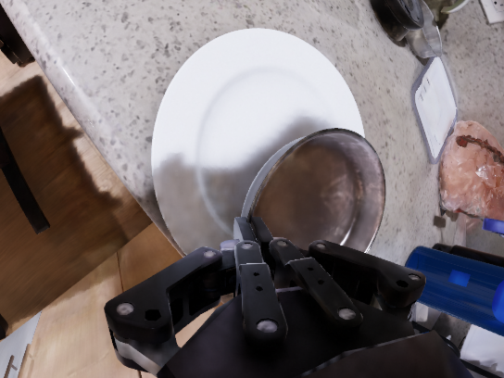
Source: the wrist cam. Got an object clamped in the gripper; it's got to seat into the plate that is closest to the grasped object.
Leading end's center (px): (307, 212)
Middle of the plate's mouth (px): (288, 159)
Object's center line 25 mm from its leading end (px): (327, 224)
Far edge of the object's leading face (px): (352, 216)
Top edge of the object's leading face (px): (325, 140)
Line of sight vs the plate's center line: 39°
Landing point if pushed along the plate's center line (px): (291, 207)
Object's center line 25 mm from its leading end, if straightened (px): (330, 218)
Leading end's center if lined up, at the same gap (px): (304, 159)
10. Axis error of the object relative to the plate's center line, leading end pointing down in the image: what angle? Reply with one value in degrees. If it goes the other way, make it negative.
-9
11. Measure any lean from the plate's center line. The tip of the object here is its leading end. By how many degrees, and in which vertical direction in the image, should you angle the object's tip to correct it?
9° down
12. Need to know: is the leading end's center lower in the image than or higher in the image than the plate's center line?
Lower
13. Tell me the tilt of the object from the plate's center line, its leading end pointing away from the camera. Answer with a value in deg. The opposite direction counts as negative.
3
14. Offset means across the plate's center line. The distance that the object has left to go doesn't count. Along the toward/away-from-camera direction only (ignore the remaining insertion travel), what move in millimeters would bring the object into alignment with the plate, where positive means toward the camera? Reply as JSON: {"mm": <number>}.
{"mm": 11.0}
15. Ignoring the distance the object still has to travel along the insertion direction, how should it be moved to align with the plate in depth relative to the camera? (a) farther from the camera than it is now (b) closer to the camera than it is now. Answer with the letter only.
b
